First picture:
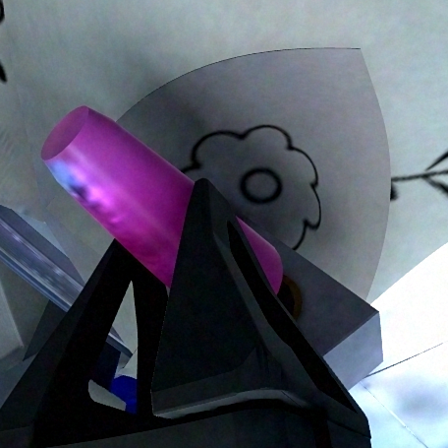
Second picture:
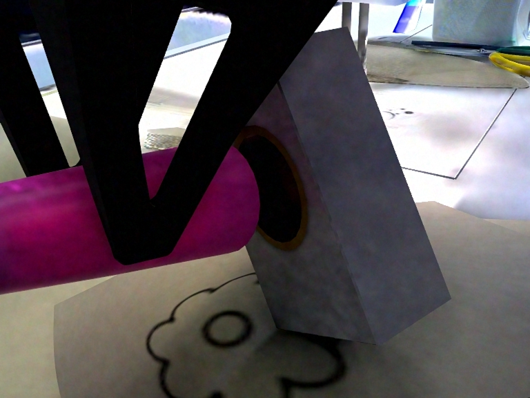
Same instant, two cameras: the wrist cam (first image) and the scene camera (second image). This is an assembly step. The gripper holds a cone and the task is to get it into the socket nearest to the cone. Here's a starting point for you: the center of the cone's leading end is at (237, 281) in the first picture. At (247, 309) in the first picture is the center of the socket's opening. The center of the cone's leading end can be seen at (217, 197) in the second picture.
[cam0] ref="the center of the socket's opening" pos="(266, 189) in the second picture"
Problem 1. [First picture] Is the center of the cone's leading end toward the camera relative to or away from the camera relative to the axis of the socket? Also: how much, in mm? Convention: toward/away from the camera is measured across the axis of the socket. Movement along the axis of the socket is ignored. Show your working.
The first picture: leading end at (237, 281), socket at (247, 309)
The second picture: leading end at (217, 197), socket at (266, 189)
Let g be the gap along the axis, d the offset away from the first picture's camera, and s the offset to the right in the first picture
s ≈ 0.6 mm
In the first picture it looks 10.6 mm out along the axis: 0.71 g + 0.7 d = 10.6
In the second picture it looks -3.1 mm across the axis (down is positive): 0.97 d - 0.26 s = -3.1
Solving: g = 17.9 mm, d = -3.0 mm
Answer: 3.0 mm toward
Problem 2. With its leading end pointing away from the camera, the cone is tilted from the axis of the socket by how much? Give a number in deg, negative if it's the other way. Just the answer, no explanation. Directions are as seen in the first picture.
11
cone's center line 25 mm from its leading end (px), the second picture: (152, 209)
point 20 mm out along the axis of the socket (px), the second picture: (214, 208)
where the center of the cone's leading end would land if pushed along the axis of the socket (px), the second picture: (263, 180)
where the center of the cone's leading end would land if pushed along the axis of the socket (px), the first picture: (250, 313)
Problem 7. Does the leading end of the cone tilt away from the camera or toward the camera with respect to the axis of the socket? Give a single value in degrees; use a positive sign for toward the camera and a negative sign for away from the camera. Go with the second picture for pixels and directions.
-20
